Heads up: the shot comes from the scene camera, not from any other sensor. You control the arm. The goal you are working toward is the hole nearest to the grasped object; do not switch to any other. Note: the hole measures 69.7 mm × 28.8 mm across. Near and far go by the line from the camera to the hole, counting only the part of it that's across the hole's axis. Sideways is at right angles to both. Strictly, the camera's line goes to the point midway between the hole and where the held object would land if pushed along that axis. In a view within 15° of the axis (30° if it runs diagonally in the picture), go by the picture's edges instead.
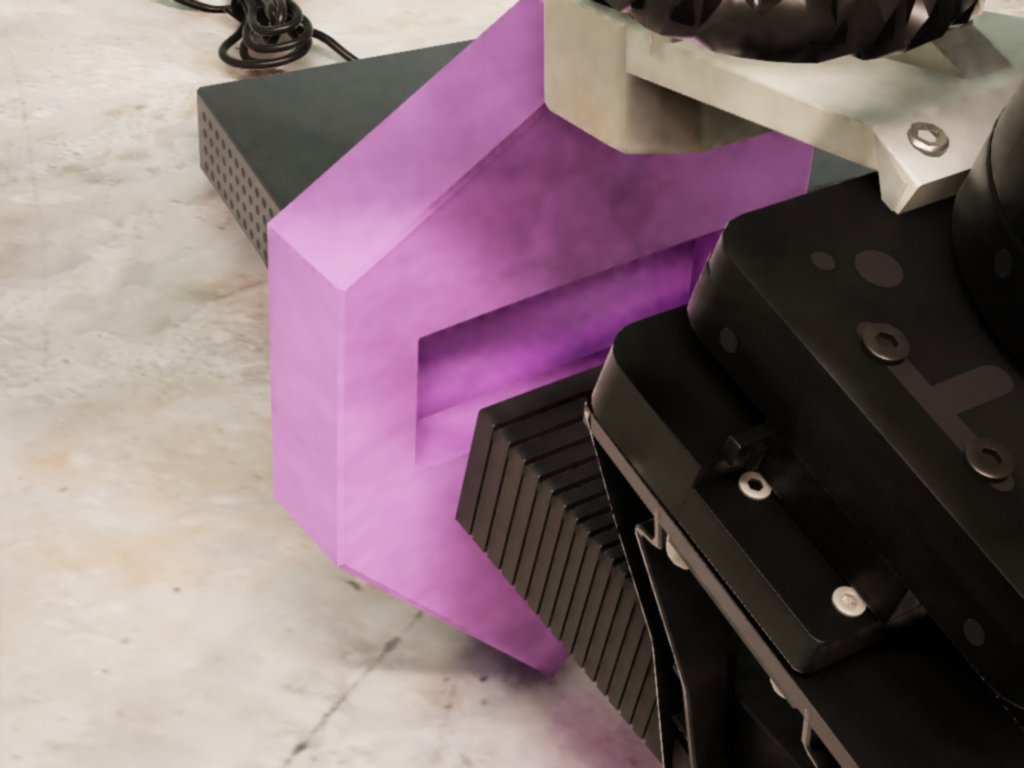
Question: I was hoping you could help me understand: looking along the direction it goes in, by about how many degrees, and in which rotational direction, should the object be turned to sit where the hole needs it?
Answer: 2° counterclockwise
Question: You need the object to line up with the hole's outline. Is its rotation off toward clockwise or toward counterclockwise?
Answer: It's off toward clockwise.
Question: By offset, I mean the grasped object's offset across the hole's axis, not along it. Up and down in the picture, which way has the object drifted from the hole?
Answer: Down
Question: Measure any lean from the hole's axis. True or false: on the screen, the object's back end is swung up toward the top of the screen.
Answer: False
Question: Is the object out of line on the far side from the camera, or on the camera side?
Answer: On the camera side, 0.6 mm.
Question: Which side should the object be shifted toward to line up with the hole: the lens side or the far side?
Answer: the far side
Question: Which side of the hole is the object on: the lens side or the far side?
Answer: the lens side
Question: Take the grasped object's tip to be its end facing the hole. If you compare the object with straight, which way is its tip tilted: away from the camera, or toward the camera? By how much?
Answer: Toward the camera, 7 degrees
